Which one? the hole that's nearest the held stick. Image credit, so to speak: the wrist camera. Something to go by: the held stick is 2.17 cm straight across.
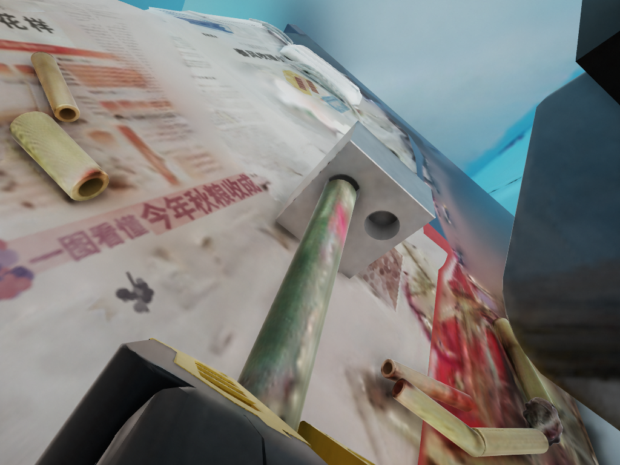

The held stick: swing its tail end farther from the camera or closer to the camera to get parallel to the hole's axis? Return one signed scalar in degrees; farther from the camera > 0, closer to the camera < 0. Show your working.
Leading end at [339, 194]
50 mm back along its center line: [324, 237]
If it were straight, that would be at [324, 238]
The difference has a component of 0.8 px closer to the camera
At about 1.53 px/mm, that's 0.8 / 1.53 = 0.5 mm
Its tail end leans asin(0.5 / 50) = 1° that way, so its leading end points farther from the camera
=> 1
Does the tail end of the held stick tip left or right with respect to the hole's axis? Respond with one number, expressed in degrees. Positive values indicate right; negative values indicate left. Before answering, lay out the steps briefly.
Leading end at [339, 194]
50 mm back along its center line: [324, 237]
If it were straight, that would be at [324, 238]
The difference has a component of 0.5 px left
At about 1.91 px/mm, that's 0.5 / 1.91 = 0.3 mm
Its tail end leans asin(0.3 / 50) = 0° that way
=> 0
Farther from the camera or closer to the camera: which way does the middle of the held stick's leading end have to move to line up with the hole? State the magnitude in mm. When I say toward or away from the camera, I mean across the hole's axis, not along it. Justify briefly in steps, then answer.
Leading end at [339, 194], hole at [341, 191]
Gap along the axis ≈ 1.8 mm
Pushed straight in, it lands at [339, 193]
Its miss has a component of 2.7 px farther from the camera
Scale that way ≈ 1.37 px/mm
Offset = 2.7 / 1.37 = 2.0 mm
=> closer, 2.0 mm
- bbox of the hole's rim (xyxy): [323, 174, 359, 206]
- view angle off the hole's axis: 28°
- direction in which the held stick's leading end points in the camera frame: [0.23, -0.54, 0.81]
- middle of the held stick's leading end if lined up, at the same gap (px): [341, 192]
